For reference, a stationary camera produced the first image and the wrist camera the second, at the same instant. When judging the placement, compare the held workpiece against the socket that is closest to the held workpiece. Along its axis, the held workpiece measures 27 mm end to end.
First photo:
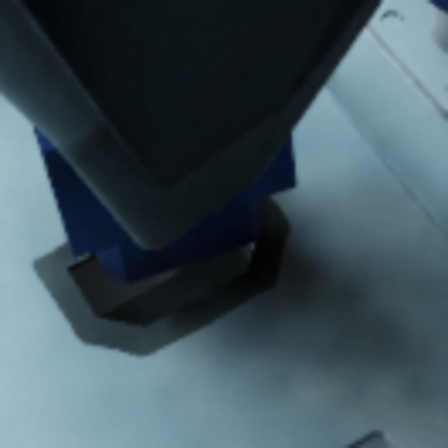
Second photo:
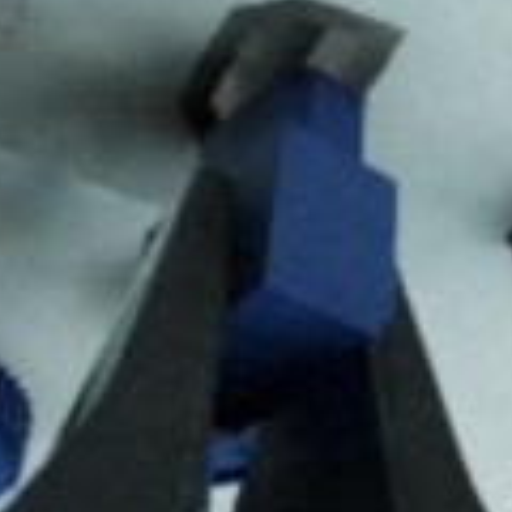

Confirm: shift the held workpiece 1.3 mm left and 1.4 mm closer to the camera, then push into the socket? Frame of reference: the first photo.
Yes. It's already straight, so go ahead.
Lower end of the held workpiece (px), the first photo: [179, 229]
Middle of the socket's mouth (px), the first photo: [171, 260]
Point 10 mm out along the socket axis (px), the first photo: [160, 204]
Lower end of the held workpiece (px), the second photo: [276, 123]
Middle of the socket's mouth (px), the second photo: [278, 86]
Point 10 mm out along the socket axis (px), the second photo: [268, 166]
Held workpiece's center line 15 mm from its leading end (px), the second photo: [261, 250]
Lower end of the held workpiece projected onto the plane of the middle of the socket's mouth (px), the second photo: [279, 100]
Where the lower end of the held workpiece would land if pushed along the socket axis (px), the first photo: [182, 245]
